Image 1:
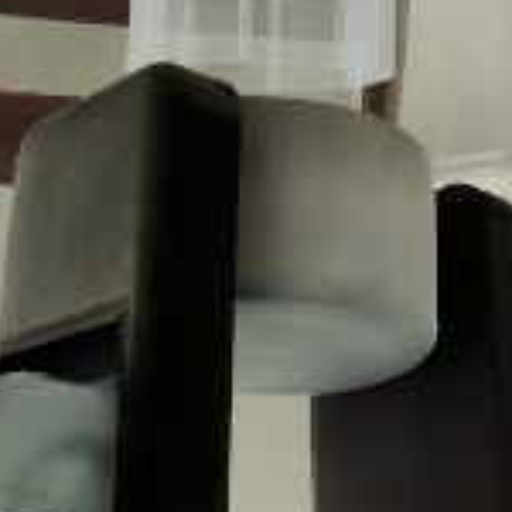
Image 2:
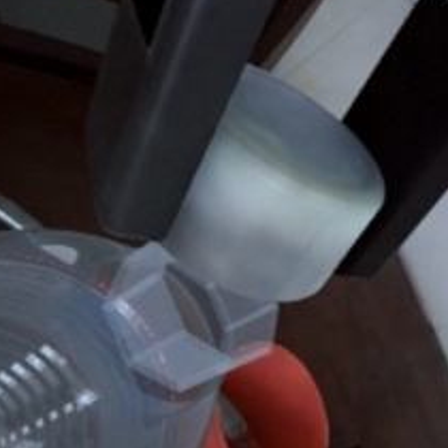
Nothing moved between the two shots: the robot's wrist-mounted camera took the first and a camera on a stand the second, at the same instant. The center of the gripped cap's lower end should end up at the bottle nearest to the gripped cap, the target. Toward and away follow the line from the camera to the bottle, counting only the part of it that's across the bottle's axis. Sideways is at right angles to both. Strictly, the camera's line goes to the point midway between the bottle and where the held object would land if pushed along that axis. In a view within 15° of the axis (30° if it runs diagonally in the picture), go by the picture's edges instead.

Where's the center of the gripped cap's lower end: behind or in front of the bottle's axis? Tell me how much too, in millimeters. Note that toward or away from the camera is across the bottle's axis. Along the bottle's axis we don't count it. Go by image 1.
7.5 mm in front

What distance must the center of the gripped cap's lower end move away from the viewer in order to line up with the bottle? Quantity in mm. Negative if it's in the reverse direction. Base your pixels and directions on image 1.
+7.5

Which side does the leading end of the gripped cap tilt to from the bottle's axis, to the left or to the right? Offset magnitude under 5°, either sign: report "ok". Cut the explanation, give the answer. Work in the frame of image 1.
ok

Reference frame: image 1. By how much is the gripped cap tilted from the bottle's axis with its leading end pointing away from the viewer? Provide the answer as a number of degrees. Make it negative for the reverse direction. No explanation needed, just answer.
+21

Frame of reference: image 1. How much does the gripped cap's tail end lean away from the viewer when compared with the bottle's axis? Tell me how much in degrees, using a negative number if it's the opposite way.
-21
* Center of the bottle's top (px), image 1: (258, 76)
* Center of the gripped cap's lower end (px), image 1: (259, 171)
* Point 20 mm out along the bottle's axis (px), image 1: (253, 290)
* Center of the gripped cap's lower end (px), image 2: (238, 223)
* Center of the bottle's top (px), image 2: (223, 292)
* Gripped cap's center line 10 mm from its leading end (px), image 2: (270, 168)
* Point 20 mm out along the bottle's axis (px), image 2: (321, 237)
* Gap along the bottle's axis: 9.3 mm
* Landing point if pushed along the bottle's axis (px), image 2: (196, 250)
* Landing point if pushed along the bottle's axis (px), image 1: (262, 66)
